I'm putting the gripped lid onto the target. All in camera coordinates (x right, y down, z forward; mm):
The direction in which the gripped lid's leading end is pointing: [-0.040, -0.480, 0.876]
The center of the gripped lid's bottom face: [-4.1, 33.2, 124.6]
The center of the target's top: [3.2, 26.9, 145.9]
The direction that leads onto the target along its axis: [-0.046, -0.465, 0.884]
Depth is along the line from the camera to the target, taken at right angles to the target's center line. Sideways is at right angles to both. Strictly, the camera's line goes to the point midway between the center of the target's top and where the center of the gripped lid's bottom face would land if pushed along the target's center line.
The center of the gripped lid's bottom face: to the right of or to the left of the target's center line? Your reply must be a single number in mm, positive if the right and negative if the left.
-8.1

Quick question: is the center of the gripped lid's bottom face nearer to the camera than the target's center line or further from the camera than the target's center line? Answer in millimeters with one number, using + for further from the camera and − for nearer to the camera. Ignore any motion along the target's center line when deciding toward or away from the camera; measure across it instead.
-4.7

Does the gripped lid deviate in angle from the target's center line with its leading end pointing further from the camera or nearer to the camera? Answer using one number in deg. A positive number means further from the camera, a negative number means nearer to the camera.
-1
